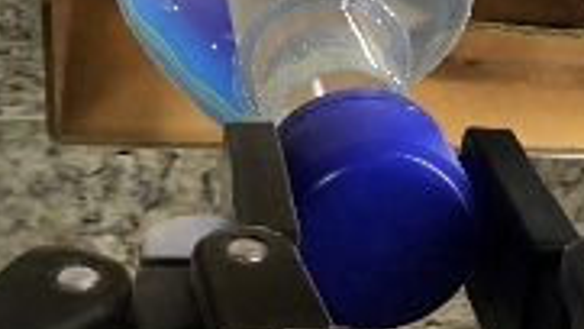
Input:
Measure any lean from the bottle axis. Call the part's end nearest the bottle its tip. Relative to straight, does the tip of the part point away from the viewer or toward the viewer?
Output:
away

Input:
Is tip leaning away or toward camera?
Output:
away
